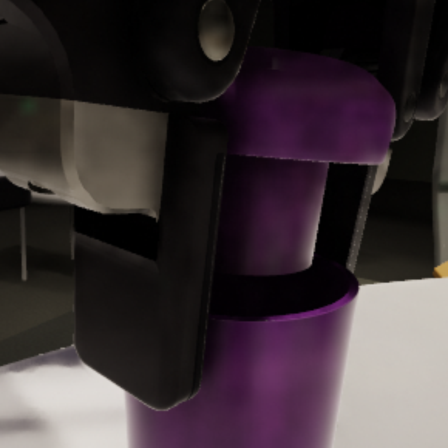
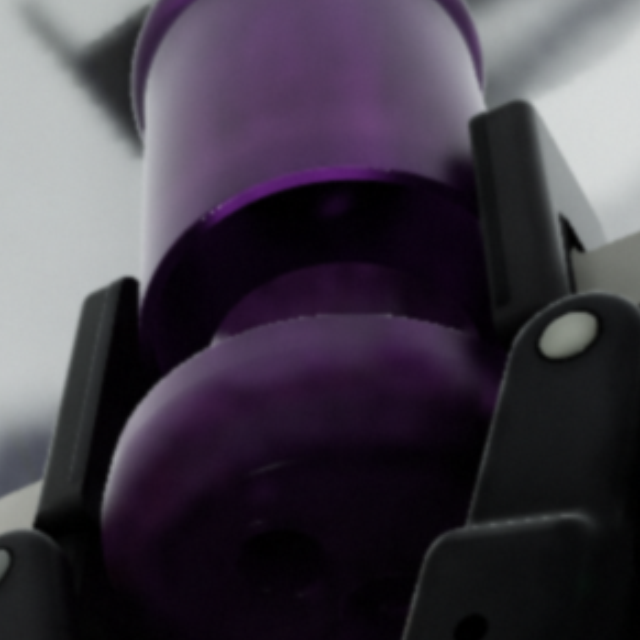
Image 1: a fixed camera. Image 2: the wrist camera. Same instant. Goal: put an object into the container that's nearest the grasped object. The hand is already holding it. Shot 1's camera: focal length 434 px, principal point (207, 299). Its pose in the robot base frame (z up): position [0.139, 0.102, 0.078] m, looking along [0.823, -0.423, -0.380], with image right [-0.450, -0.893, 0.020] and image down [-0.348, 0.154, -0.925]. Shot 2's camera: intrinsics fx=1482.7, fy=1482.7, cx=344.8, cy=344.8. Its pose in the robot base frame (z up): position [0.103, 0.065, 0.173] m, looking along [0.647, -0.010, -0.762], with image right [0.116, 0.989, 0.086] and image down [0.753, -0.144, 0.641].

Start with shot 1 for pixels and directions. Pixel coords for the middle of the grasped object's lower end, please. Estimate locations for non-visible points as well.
(231, 251)
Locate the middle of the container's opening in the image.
(236, 271)
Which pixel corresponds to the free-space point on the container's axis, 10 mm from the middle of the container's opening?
(239, 216)
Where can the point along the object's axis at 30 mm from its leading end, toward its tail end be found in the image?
(251, 67)
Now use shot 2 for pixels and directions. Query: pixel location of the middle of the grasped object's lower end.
(346, 372)
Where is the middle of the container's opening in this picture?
(342, 336)
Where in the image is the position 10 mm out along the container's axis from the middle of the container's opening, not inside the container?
(350, 400)
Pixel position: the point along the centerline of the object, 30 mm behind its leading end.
(351, 594)
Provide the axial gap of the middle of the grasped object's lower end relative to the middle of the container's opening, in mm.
3.1 mm
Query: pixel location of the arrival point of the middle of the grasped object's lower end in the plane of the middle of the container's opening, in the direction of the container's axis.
(343, 353)
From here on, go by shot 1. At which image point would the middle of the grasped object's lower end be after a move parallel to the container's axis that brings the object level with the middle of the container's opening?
(230, 267)
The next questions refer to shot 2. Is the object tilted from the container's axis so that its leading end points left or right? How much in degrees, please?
right, 4 degrees
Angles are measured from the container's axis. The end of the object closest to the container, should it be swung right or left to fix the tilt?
It should be swung left.
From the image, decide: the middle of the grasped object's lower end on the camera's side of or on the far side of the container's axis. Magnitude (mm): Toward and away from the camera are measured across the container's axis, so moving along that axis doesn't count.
far side, 2.3 mm
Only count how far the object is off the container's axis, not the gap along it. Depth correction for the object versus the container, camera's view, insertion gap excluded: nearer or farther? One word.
nearer
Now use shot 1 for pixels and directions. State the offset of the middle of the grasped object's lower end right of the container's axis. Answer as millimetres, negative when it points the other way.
-1.1
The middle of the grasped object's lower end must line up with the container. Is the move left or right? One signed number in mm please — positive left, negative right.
-1.1
